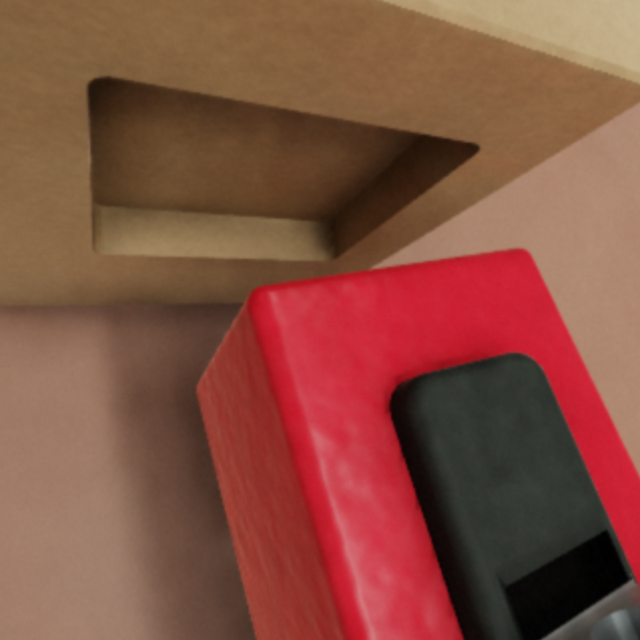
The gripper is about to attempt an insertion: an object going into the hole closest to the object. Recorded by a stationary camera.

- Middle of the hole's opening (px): [262, 207]
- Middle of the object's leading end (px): [343, 320]
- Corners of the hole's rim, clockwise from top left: [85, 72], [487, 145], [332, 261], [93, 253]
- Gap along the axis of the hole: 19 mm
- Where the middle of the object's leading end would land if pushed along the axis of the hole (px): [331, 224]

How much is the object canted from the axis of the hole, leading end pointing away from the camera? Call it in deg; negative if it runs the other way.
5

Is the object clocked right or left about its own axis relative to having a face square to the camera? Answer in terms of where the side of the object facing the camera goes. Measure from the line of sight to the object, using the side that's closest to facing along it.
Right

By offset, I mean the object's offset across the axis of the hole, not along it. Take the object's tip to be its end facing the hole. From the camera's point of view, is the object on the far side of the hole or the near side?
The far side

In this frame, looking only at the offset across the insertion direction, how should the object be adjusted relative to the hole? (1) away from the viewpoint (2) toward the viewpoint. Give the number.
2

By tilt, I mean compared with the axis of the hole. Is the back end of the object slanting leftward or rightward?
It slants rightward.

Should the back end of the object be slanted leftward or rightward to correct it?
It should be slanted leftward.

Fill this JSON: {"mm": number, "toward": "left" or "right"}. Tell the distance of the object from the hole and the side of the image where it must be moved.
{"mm": 12, "toward": "left"}

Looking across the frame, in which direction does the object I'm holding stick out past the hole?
To the right.
